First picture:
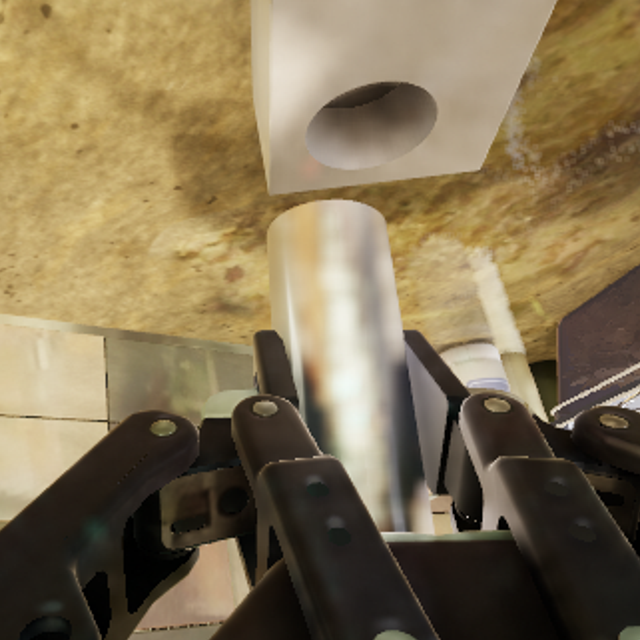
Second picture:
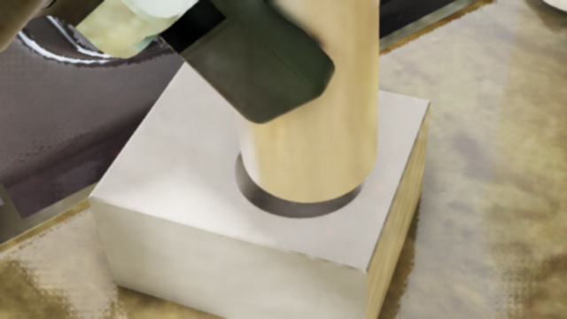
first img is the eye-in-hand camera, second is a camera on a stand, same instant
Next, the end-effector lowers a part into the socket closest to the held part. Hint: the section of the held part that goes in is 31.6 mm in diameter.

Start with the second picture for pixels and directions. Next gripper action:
Swing the part's rear end 4.8° farther from the camera, pivoting on its leading end. Move the part 2.3 mm left and 18.2 mm farther from the camera. Then slide it straight in.
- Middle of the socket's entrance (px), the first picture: [370, 129]
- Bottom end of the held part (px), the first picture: [325, 230]
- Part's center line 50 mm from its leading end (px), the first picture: [345, 418]
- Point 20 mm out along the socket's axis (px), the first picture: [387, 189]
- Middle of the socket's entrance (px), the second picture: [301, 167]
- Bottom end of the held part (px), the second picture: [309, 149]
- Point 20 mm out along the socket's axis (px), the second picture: [298, 112]
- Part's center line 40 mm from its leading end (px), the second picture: [300, 17]
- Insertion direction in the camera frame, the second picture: [0.05, 0.70, 0.72]
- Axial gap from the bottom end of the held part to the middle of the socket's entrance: 24.7 mm
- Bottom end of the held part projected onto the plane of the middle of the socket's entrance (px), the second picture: [311, 218]
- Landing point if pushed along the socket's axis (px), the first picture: [310, 155]
